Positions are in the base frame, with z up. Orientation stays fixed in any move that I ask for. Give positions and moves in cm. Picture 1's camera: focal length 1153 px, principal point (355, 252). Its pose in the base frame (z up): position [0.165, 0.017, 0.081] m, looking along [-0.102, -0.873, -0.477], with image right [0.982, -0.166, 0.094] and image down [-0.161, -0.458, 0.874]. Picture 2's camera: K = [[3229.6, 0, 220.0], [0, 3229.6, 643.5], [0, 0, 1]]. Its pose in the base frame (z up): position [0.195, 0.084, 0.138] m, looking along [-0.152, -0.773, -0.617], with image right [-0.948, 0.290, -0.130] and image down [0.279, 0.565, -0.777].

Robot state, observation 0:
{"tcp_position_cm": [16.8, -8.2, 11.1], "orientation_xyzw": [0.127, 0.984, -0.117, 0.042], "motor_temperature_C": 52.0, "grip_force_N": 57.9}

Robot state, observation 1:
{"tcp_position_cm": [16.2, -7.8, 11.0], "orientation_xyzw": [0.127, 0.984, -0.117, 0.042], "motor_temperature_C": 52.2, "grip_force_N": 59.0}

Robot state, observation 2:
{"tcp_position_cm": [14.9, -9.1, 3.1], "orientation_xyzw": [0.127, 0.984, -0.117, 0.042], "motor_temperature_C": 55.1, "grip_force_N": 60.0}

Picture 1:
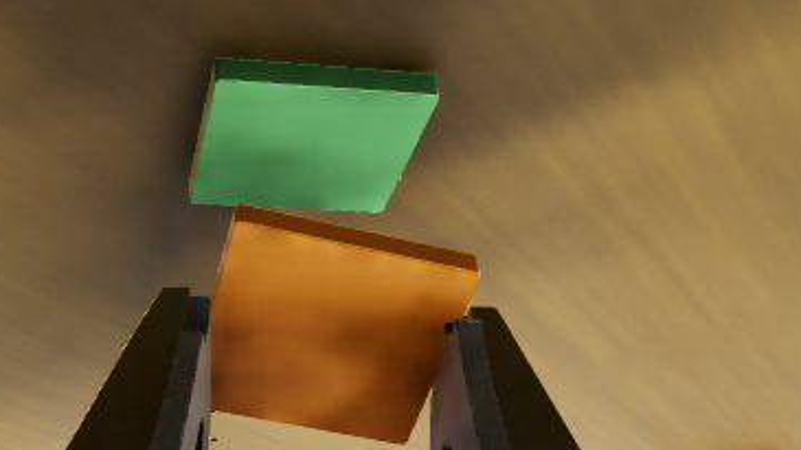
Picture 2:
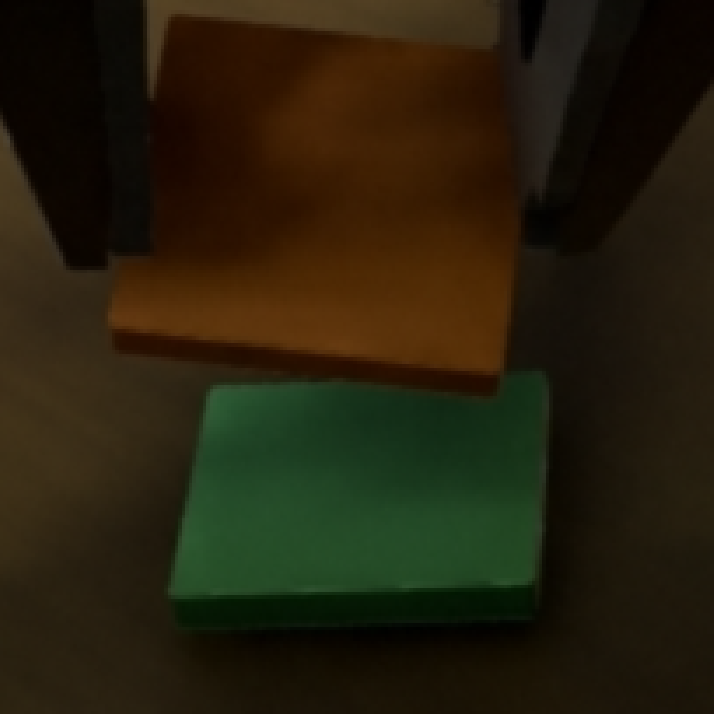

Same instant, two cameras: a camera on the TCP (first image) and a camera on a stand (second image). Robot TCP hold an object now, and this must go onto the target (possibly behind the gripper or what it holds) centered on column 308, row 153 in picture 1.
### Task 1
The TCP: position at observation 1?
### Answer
[16.2, -7.8, 11.0]
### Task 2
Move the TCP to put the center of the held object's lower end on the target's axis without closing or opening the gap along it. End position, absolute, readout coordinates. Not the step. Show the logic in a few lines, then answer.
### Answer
Now at [14.9, -9.1, 3.1]
Move by [-0.1, -0.3, 0.0]
x: 14.9 - 0.1 = 14.8
y: -9.1 - 0.3 = -9.4
z: 3.1 + 0.0 = 3.1
Answer: [14.8, -9.4, 3.1]
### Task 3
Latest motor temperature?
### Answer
55.1 C
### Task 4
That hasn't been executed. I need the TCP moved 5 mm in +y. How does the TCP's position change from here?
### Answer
[0.0, 0.5, 0.0]
